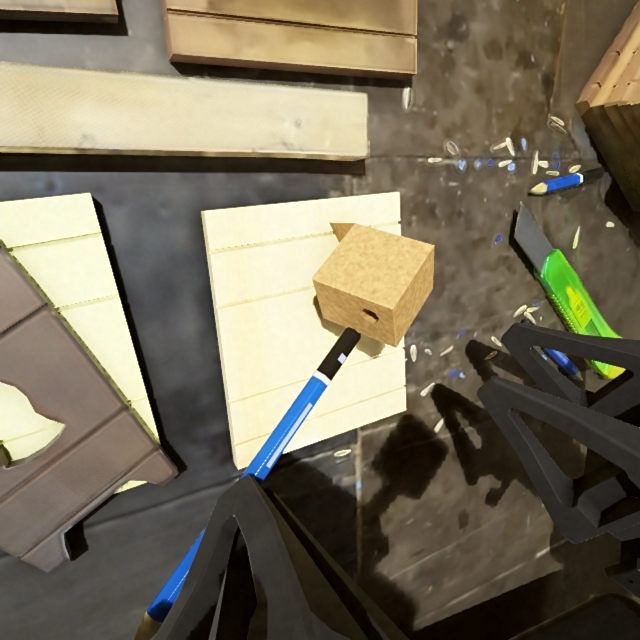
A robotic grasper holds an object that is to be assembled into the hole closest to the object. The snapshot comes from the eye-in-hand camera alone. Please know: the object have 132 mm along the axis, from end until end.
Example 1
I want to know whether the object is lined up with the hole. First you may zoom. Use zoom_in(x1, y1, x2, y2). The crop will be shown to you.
zoom_in(300, 280, 420, 400)
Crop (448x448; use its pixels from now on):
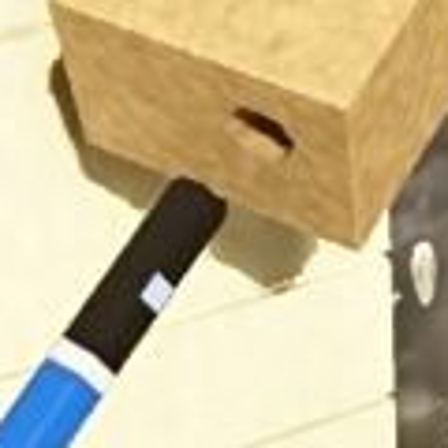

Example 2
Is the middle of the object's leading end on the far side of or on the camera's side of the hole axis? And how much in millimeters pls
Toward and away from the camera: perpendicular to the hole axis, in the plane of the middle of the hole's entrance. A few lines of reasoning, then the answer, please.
Leading end at (203,189), hole at (260,134)
Gap along the axis ≈ 11.6 mm
Pushed straight in, it lands at (255,113)
Its miss has a component of 14.8 px towards the camera
Scale that way ≈ 4.38 px/mm
Offset = 14.8 / 4.38 = 3.4 mm
Answer: Camera's side, 3.4 mm

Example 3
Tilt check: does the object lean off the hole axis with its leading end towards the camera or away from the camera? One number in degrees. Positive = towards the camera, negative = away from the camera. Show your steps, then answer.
If it were straight, the object would be seen about 63° from end-on
It's seen about 71° from end-on
Its tail end leans 71 - 63 = 8° away from the camera, so its leading end points towards the camera
Answer: 8

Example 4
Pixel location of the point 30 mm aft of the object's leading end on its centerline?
(47,414)

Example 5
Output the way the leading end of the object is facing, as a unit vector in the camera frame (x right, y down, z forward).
[0.56, -0.77, 0.31]

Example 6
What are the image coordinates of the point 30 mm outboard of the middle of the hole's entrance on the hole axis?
(121,338)

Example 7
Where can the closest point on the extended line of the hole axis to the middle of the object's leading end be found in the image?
(209,209)
